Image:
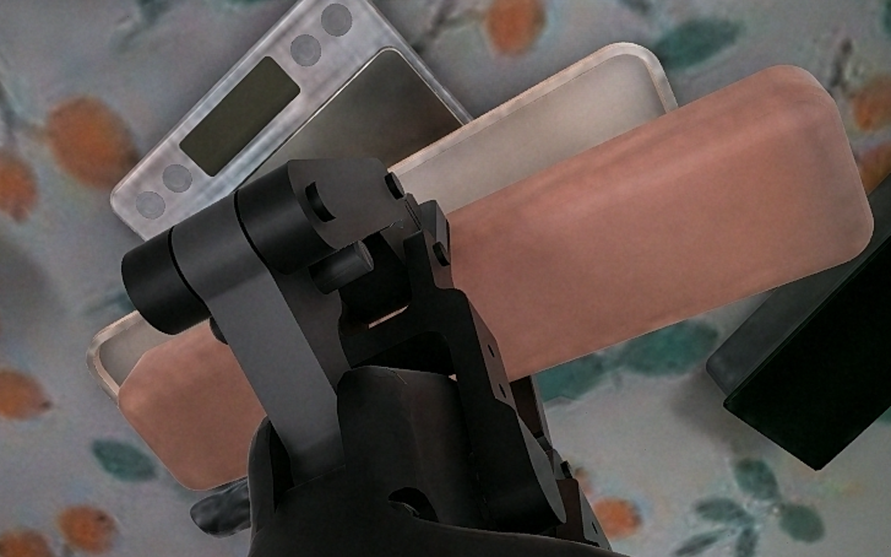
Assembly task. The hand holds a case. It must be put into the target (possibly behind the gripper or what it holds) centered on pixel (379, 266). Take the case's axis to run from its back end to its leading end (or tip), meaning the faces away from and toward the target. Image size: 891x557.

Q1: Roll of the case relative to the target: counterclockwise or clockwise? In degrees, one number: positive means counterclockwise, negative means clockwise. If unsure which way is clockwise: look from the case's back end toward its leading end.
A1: 0

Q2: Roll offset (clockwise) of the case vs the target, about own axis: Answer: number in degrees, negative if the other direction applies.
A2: 0

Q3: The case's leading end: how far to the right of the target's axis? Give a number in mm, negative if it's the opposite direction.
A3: 19.2

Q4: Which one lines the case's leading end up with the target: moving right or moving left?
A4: Left

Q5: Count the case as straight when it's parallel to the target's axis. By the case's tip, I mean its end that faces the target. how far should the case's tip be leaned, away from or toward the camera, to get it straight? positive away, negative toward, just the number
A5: +5°

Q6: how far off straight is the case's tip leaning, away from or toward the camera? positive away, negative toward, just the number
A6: -5°

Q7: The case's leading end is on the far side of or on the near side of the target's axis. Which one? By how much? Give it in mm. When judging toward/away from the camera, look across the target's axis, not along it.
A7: 4.2 mm to the near side

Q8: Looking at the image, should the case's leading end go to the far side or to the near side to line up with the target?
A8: Far side

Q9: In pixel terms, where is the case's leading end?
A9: x=447, y=299

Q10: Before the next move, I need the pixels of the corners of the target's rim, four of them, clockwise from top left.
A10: x=81, y=353, x=640, y=40, x=696, y=174, x=164, y=452

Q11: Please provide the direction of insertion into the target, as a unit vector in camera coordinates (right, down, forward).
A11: [-0.04, -0.39, 0.92]

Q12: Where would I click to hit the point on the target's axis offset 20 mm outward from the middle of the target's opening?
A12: x=378, y=291

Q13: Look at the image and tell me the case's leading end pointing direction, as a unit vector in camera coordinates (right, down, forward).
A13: [0.15, -0.48, 0.86]

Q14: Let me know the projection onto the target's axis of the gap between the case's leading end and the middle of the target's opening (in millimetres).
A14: 39.7

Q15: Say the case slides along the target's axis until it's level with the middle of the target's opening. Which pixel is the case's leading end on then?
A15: x=438, y=250
